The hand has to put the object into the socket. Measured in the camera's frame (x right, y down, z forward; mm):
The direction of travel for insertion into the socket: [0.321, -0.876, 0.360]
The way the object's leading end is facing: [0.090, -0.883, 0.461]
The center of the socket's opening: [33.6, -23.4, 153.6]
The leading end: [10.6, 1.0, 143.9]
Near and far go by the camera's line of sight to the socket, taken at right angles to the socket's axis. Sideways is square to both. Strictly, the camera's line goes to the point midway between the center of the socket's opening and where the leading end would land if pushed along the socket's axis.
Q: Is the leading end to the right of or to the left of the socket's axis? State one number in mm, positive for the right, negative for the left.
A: -13.3

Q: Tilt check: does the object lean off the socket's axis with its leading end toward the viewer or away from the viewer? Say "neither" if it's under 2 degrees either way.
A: Away

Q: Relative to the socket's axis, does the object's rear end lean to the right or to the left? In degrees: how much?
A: Right, 13.5 degrees
